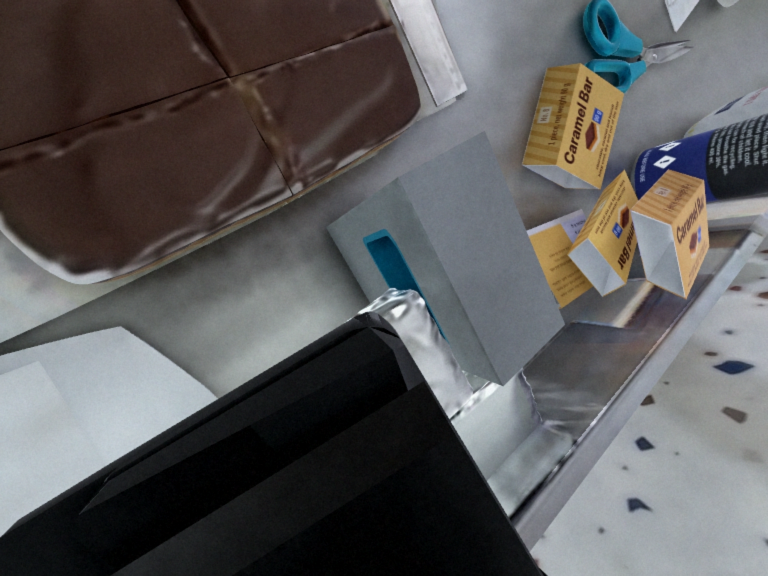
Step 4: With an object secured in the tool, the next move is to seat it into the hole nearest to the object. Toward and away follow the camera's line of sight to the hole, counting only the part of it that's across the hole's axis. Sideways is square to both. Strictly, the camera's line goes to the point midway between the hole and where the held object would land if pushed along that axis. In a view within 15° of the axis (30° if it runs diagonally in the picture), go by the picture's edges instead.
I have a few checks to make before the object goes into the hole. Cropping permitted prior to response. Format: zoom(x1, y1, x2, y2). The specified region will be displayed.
zoom(230, 130, 630, 530)
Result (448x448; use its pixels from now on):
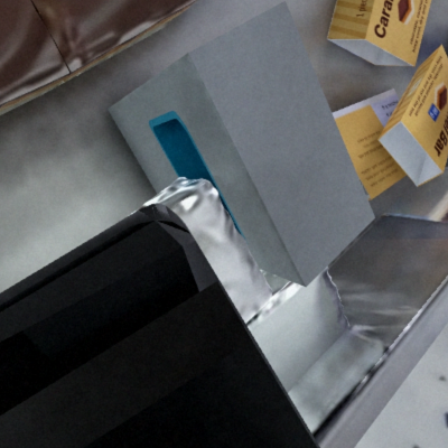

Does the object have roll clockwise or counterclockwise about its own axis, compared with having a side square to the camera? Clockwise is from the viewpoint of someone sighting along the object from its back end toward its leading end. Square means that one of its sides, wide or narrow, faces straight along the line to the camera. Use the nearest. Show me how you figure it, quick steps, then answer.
Across its leading end, its midline runs from (198, 175) to (258, 283)
Square to the camera, that would run from (187, 181) to (276, 288)
So it's rolled about 30° clockwise
Answer: clockwise

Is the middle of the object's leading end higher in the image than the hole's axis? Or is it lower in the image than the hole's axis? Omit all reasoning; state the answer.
lower

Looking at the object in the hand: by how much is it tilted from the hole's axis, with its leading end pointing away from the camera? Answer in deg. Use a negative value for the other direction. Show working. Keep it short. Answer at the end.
Leading end at (230, 232)
10 mm back along its center line: (211, 247)
If it were straight, that would be at (211, 247)
The difference has a component of 0.3 px away from the camera
At about 0.84 px/mm, that's 0.3 / 0.84 = 0.4 mm
Its back end leans asin(0.4 / 10) = 2° that way, so its leading end points towards the camera
Answer: -2

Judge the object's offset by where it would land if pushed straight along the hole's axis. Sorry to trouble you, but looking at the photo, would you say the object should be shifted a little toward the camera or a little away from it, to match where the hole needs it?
away

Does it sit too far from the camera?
No.
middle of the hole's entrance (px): (196, 181)
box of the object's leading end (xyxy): [189, 176, 274, 288]
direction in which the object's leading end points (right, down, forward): [0.78, -0.55, 0.31]

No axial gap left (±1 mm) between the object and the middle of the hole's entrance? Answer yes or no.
no
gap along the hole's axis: 5.0 mm
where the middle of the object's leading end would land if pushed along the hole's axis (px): (239, 225)
